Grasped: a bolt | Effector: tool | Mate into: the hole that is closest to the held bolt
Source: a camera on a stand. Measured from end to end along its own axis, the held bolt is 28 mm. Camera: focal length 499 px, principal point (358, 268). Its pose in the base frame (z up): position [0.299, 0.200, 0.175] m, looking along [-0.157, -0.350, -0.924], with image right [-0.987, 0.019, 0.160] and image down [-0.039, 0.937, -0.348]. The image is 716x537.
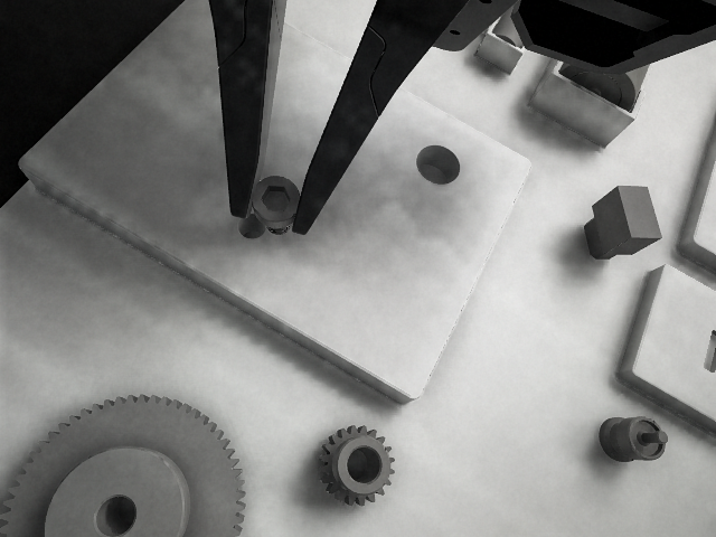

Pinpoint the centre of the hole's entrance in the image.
(251, 226)
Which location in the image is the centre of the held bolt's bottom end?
(278, 222)
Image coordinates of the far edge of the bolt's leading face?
(278, 209)
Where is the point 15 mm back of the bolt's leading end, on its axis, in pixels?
(277, 211)
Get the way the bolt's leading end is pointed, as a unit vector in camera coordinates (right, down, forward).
[-0.13, 0.13, 0.98]
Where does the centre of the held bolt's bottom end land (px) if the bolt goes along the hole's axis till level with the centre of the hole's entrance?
(278, 234)
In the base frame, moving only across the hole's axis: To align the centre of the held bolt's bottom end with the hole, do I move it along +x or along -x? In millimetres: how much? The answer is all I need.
8.9 mm +x
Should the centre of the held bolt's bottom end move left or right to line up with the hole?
left
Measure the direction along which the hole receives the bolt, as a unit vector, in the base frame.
[0.00, 0.00, -1.00]
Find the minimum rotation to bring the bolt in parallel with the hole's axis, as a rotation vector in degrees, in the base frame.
[13, -2, 0]
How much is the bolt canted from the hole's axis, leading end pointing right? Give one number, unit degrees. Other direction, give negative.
+3
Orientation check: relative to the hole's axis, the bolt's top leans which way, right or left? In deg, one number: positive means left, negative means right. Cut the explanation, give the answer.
+3
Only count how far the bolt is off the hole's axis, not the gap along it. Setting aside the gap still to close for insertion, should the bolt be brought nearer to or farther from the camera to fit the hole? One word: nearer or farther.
farther
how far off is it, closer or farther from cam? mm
closer, 3.3 mm
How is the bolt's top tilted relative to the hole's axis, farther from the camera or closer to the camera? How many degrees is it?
13° closer
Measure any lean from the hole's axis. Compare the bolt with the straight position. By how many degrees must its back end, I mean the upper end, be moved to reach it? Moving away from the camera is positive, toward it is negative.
+13°
